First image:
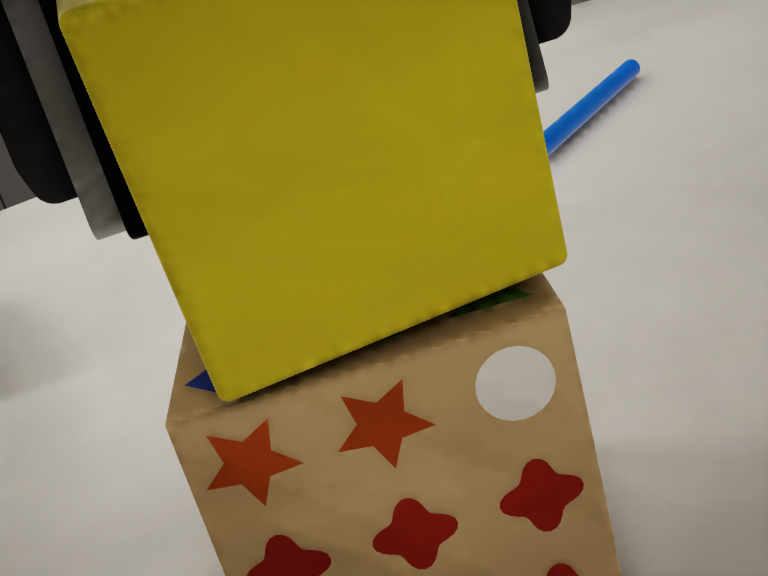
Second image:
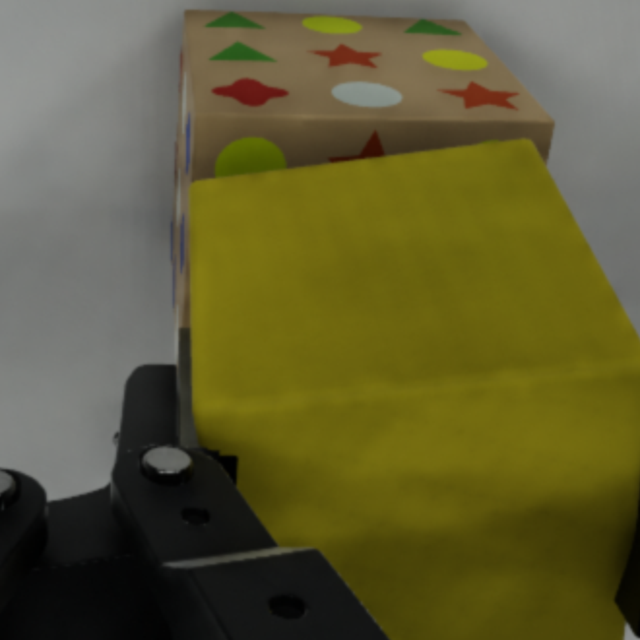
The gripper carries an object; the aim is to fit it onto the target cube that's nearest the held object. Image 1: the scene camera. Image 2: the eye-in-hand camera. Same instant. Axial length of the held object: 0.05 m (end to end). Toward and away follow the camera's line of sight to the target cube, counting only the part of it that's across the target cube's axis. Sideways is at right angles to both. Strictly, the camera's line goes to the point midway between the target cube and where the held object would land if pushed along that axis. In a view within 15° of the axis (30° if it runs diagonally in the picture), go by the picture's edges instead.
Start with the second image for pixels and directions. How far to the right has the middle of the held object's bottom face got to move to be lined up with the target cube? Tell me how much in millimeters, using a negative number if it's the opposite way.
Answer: -0.4
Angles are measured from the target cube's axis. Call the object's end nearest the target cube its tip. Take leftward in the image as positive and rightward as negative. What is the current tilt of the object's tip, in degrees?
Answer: -4°
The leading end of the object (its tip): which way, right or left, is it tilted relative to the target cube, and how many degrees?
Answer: Right, 4°
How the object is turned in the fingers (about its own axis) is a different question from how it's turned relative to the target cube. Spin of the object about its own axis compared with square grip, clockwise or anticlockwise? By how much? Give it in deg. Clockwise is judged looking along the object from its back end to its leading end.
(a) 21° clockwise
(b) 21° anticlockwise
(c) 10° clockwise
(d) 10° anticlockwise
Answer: d
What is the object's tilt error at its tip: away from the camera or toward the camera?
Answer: The tip is off by 5° toward the camera.
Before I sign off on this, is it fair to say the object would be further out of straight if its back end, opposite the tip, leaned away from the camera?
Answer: Yes
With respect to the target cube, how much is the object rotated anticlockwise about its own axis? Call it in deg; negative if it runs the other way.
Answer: 11
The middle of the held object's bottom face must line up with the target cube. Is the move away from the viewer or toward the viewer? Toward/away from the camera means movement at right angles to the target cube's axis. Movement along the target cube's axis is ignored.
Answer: Toward
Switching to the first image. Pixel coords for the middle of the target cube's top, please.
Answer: (351, 284)
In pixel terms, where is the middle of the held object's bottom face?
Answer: (350, 263)
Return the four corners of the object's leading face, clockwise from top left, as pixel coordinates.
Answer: (174, 262), (440, 160), (573, 264), (223, 409)
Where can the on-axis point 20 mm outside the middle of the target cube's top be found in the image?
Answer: (316, 161)
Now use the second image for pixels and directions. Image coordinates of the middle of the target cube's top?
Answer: (357, 276)
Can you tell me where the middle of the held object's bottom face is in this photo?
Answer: (365, 293)
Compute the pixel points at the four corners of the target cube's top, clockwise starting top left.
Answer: (194, 114), (561, 123), (498, 417), (179, 410)
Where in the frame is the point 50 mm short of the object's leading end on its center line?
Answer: (424, 541)
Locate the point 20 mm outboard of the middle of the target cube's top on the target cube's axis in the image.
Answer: (381, 346)
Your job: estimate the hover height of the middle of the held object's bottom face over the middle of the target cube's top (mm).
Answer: 3.7 mm
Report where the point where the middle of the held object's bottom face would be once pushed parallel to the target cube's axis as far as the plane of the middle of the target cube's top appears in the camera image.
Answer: (361, 281)
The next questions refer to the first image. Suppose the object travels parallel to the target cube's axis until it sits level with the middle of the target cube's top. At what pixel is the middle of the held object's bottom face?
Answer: (356, 285)
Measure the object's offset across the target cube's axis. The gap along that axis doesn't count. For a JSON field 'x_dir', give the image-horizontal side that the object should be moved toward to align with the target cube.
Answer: left
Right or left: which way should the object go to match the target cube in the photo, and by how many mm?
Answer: Left, 0.7 mm
